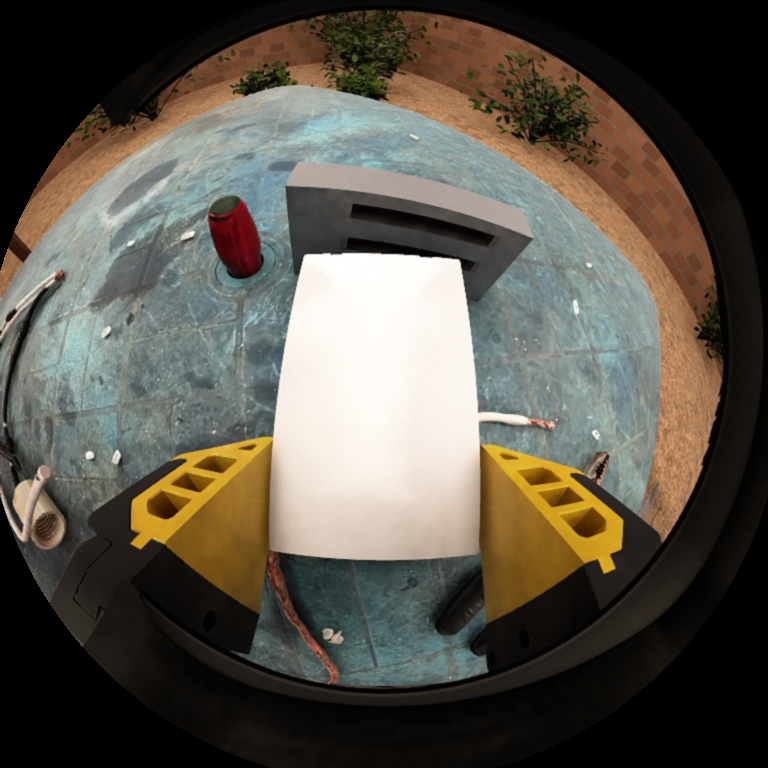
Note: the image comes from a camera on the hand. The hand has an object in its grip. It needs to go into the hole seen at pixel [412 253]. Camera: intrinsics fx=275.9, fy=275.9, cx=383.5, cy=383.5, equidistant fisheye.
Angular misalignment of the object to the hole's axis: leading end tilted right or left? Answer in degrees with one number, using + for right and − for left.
-1

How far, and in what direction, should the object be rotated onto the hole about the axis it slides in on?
10 degrees clockwise

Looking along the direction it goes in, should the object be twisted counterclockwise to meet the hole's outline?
No.

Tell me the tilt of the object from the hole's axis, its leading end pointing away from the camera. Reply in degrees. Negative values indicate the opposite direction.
1

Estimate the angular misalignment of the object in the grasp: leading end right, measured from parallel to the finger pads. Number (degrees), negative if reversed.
-1

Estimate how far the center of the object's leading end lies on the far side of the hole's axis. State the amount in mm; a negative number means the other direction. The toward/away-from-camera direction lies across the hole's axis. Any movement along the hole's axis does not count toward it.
-17

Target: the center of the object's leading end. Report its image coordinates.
(381, 258)

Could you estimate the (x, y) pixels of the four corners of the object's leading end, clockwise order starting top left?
(304, 254), (459, 257), (455, 268), (307, 265)

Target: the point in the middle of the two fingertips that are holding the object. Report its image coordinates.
(376, 454)

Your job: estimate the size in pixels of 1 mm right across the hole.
1.8

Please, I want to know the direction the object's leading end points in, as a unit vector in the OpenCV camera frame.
[0.02, -0.95, 0.31]

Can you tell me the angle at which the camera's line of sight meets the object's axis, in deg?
46 degrees

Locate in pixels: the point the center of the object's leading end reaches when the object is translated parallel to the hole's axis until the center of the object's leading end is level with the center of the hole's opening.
(383, 230)

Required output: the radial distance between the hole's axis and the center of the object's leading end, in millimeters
23 mm
